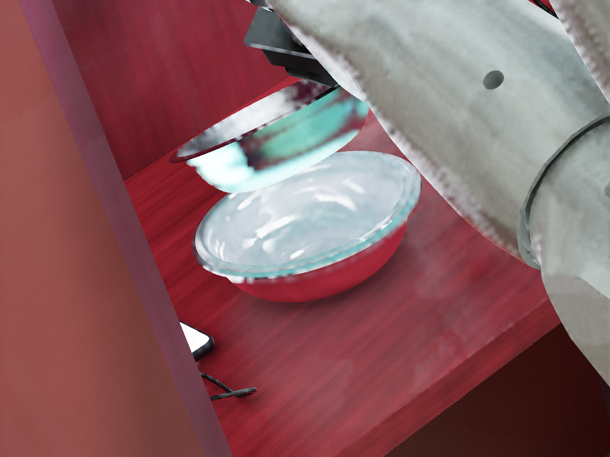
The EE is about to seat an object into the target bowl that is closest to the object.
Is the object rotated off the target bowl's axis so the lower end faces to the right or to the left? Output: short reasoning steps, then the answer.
Lower end at (298, 162)
30 mm back along its center line: (280, 127)
If it were straight, that would be at (287, 128)
The difference has a component of 5.6 px to the left
At about 1.31 px/mm, that's 5.6 / 1.31 = 4.3 mm
Its rear end leans asin(4.3 / 30) = 8° that way, so its lower end points to the right
Answer: Right
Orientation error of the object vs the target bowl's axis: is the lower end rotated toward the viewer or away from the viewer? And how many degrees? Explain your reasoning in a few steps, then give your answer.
If it were straight, the object would be seen about 65° from end-on
It's seen about 81° from end-on
Its rear end leans 81 - 65 = 16° away from the viewer, so its lower end points toward the viewer
Answer: Toward, 16 deg
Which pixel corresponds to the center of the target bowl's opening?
(302, 207)
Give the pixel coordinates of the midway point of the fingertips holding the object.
(365, 86)
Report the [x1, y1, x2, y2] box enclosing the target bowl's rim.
[203, 155, 402, 264]
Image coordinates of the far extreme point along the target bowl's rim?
(289, 166)
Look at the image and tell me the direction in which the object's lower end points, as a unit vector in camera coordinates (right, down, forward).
[0.44, 0.87, 0.19]
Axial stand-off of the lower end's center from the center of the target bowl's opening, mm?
38.0 mm
